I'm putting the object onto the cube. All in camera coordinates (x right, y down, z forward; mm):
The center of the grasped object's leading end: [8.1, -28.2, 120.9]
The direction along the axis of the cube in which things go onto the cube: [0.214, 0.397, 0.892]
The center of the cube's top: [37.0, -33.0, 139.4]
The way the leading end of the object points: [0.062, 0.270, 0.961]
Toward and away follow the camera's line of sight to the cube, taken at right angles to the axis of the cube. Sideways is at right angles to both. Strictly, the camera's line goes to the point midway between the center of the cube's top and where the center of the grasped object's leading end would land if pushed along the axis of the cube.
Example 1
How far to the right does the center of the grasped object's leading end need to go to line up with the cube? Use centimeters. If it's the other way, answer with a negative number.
+2.5

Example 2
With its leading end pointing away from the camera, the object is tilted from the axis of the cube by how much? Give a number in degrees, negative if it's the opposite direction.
+8

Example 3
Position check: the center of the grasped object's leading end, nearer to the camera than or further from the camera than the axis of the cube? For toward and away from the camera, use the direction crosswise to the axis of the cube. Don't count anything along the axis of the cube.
Nearer

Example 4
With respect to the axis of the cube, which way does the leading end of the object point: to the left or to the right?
Left
